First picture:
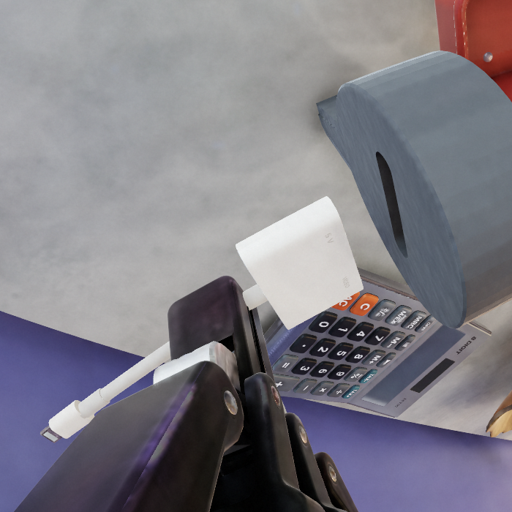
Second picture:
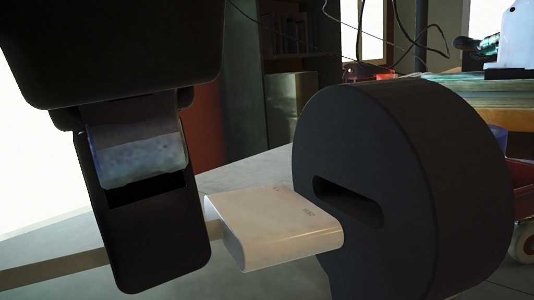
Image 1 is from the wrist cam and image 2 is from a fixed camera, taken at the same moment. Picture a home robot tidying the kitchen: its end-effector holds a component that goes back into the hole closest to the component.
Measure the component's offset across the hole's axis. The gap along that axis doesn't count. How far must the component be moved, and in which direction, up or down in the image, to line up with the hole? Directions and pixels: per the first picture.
3.9 mm up
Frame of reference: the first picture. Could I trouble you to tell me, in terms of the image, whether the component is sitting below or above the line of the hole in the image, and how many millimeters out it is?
Below, 3.9 mm
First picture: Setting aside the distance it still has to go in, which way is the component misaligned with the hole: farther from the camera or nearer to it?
Farther
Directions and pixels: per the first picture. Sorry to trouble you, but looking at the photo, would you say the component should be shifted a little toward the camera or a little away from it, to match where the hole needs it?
toward
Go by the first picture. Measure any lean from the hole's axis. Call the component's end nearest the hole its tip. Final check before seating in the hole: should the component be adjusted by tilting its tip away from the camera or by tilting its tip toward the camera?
It should be adjusted by tilting its tip 2° toward the camera.
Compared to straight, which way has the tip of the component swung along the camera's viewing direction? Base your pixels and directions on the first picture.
Away from the camera
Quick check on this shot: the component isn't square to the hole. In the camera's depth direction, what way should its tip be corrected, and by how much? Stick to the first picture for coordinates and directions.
Toward the camera, 2°
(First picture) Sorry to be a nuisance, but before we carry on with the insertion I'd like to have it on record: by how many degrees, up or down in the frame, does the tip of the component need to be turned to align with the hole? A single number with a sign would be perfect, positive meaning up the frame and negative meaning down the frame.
-3°
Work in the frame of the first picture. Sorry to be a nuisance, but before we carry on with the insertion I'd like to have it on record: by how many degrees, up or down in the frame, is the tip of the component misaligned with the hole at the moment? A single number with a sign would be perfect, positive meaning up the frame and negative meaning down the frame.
+3°
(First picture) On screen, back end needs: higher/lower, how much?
Higher, 3°
